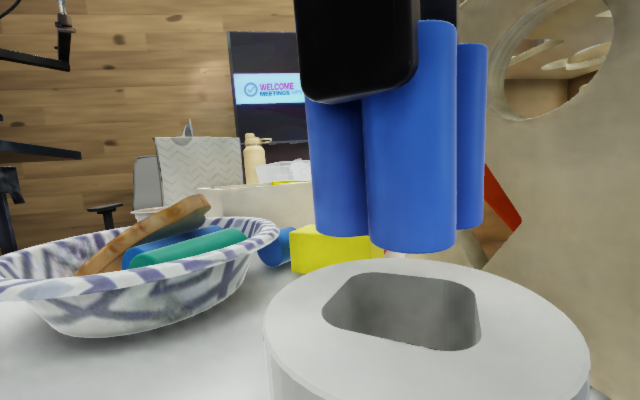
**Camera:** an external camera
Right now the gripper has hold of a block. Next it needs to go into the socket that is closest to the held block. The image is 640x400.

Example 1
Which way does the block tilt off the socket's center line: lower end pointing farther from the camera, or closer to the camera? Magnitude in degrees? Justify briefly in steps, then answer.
Lower end at (396, 223)
30 mm back along its center line: (392, 107)
If it were straight, that would be at (391, 109)
The difference has a component of 2.0 px closer to the camera
At about 0.83 px/mm, that's 2.0 / 0.83 = 2.4 mm
Its upper end leans asin(2.4 / 30) = 5° that way, so its lower end points farther from the camera
So: 5° farther

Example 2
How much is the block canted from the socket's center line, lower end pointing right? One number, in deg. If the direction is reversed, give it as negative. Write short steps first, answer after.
Lower end at (396, 223)
30 mm back along its center line: (392, 107)
If it were straight, that would be at (391, 109)
The difference has a component of 0.9 px right
At about 4.12 px/mm, that's 0.9 / 4.12 = 0.2 mm
Its upper end leans asin(0.2 / 30) = 0° that way
So: 0

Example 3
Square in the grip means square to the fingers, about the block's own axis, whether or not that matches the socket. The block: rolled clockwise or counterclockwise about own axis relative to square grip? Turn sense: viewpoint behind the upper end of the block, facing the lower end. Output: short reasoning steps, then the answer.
Across its lower end, its midline runs from (345, 215) to (469, 235)
Square in the fingers, that would run from (338, 218) to (473, 231)
So it's rolled about 11° clockwise
So: Clockwise

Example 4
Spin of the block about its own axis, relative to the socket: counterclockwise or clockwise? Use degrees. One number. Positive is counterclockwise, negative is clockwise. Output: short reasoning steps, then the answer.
Across its lower end, its midline runs from (345, 215) to (469, 235)
Matched to the socket, that would run from (334, 221) to (474, 227)
So it's rolled about 20° clockwise
So: -20

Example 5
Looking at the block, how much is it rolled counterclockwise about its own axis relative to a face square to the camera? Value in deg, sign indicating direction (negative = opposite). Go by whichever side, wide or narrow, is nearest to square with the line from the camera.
-32

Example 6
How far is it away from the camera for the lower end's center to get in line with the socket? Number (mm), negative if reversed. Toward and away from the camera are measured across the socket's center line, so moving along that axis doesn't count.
-0.5
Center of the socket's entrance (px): (399, 300)
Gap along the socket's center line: 21.1 mm
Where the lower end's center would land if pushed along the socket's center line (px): (399, 299)
